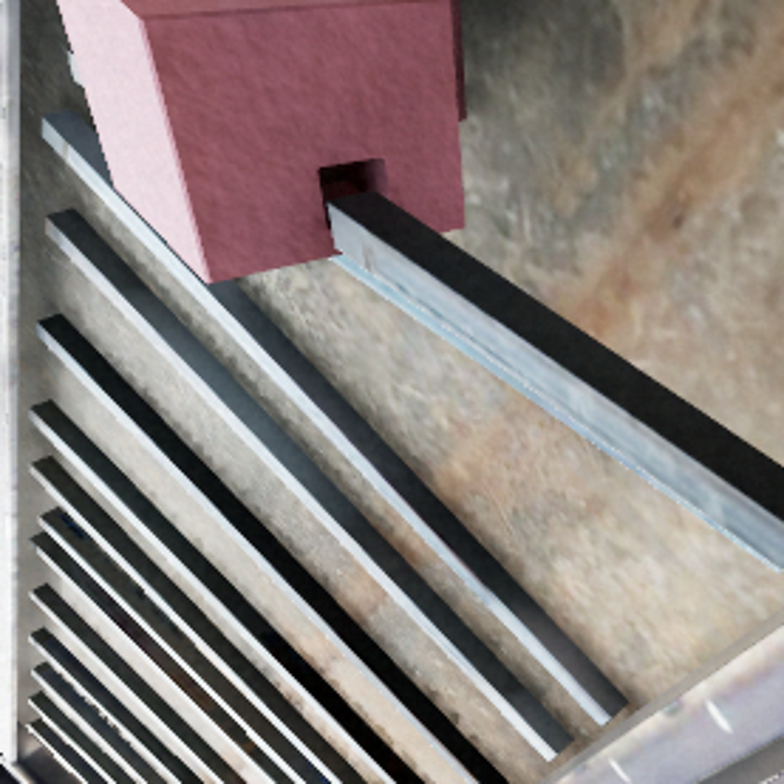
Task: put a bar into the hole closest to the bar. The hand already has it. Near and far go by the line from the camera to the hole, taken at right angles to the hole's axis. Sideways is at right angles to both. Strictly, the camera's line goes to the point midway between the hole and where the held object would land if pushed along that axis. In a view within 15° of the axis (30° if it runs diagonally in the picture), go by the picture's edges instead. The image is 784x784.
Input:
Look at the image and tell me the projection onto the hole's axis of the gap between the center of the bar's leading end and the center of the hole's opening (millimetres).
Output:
7
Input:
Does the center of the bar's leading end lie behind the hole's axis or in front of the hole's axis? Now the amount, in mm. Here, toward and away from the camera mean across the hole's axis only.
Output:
2 mm in front
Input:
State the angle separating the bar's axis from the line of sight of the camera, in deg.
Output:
37.4
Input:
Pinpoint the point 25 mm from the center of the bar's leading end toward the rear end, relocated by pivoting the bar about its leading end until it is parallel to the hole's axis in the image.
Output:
(418, 276)
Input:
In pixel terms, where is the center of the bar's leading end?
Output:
(354, 218)
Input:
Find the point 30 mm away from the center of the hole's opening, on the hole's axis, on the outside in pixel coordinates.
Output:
(432, 262)
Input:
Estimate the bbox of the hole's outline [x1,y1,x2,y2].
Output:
[317, 156, 392, 231]
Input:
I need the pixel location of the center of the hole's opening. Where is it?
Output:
(356, 194)
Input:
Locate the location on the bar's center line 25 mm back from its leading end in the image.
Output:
(426, 268)
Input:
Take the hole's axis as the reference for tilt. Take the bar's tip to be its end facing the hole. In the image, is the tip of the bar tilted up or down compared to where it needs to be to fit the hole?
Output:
down
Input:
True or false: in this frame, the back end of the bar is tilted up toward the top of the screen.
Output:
True
